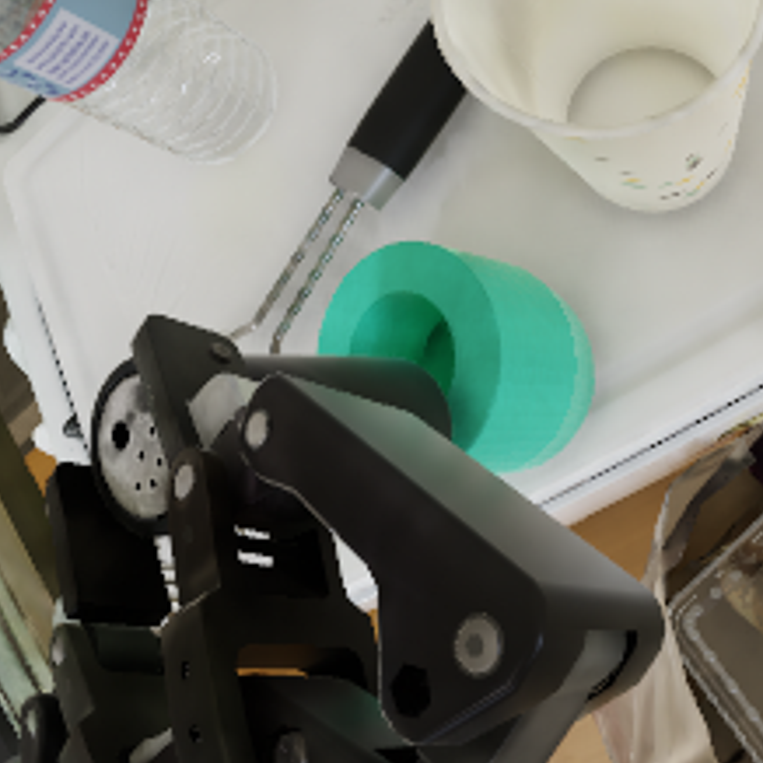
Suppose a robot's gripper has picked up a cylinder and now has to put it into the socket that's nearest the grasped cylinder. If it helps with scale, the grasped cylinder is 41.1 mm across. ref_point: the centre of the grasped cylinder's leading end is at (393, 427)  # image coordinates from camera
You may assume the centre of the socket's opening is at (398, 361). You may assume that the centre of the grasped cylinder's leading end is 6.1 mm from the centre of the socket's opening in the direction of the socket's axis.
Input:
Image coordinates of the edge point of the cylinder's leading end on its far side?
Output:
(337, 424)
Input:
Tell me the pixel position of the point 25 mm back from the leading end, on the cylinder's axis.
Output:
(340, 431)
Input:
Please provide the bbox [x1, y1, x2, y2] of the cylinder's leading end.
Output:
[337, 357, 454, 497]
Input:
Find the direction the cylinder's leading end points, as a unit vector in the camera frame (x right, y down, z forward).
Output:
[0.63, -0.04, 0.77]
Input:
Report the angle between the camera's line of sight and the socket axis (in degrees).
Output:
41
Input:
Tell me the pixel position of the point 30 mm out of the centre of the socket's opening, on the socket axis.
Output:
(325, 356)
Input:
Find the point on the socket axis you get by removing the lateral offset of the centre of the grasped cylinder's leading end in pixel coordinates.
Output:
(384, 360)
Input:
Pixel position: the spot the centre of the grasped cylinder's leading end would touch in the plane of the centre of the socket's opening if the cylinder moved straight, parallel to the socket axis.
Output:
(407, 427)
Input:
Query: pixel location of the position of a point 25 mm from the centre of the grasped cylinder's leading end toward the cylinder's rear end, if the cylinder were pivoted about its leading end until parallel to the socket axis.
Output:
(331, 428)
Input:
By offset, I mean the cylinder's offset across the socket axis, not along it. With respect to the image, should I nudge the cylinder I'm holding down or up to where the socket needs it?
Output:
up
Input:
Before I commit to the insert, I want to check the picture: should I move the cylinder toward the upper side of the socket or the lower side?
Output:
Move it toward the upper side in the picture.
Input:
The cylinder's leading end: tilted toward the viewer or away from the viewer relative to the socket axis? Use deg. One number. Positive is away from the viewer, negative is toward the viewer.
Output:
8
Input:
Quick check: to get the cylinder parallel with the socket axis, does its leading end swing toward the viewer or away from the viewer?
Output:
toward
